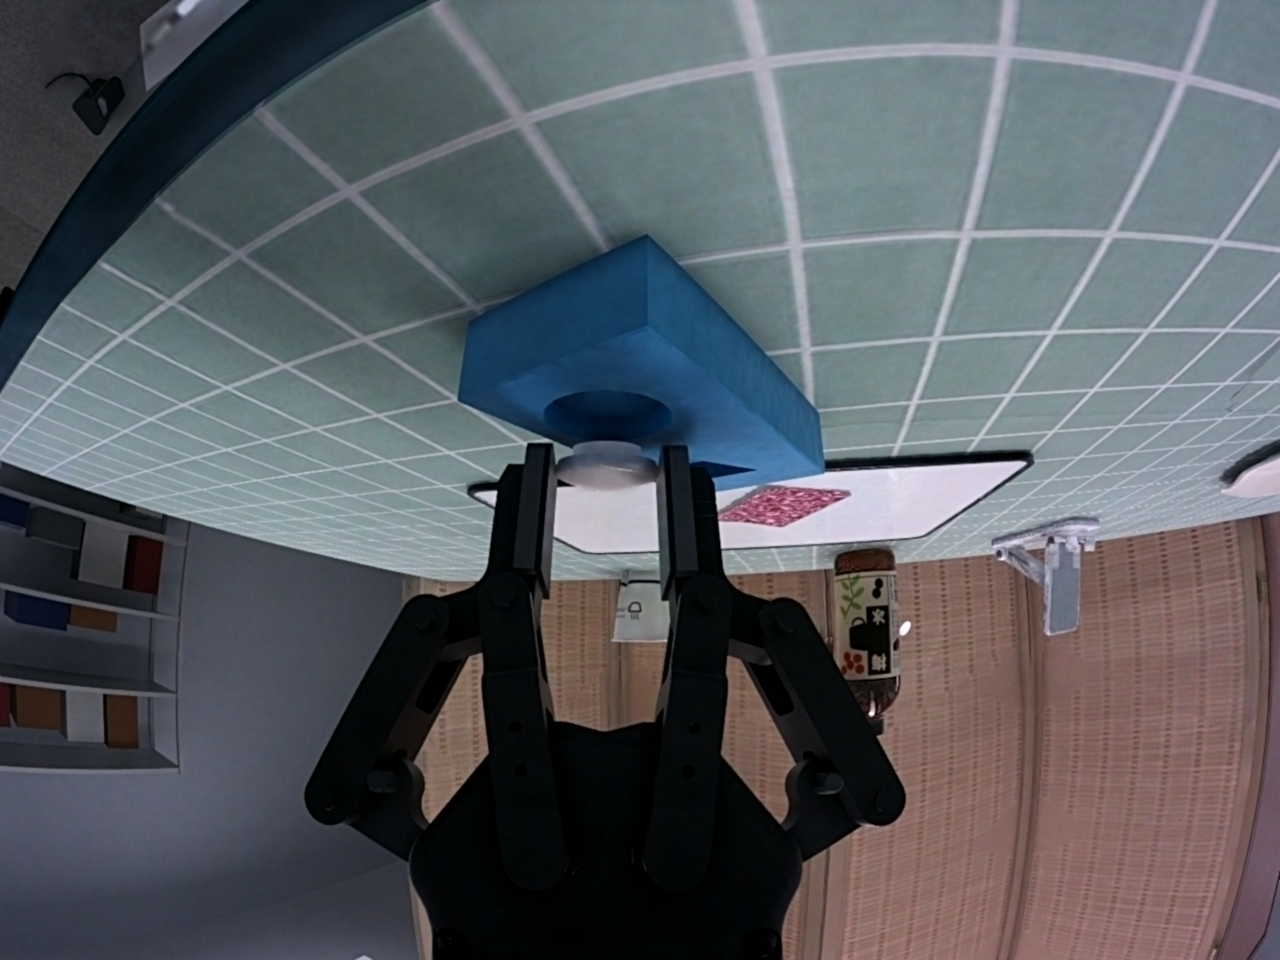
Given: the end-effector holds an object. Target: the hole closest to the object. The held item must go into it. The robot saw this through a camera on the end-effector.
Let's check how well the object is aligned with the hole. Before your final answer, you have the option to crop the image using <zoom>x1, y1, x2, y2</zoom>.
<zoom>500, 340, 770, 610</zoom>
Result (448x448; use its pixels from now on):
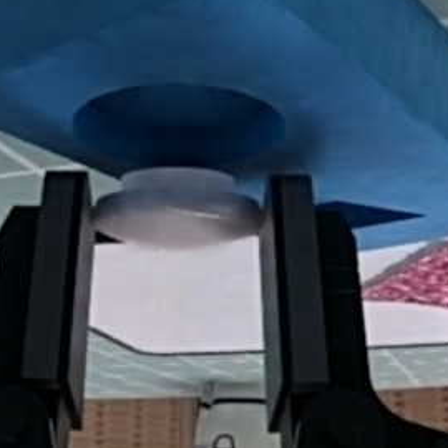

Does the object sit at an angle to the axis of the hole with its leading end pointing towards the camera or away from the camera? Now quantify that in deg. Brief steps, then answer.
Leading end at (177, 180)
10 mm back along its center line: (176, 238)
If it were straight, that would be at (176, 236)
The difference has a component of 2.1 px away from the camera
At about 1.64 px/mm, that's 2.1 / 1.64 = 1.3 mm
Its back end leans asin(1.3 / 10) = 7° that way, so its leading end points towards the camera
=> towards, 7°

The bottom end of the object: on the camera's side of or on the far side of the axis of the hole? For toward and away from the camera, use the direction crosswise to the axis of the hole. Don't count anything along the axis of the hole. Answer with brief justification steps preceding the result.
Leading end at (177, 180), hole at (178, 129)
Gap along the axis ≈ 2.4 mm
Pushed straight in, it lands at (178, 166)
Its miss has a component of 37.3 px away from the camera
Scale that way ≈ 2.25 px/mm
Offset = 37.3 / 2.25 = 16.6 mm
=> far side
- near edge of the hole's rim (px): (179, 83)
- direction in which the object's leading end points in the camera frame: [0.00, -0.99, 0.15]
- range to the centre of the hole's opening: 14.2 cm
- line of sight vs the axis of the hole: 67°
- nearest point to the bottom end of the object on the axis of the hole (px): (178, 143)
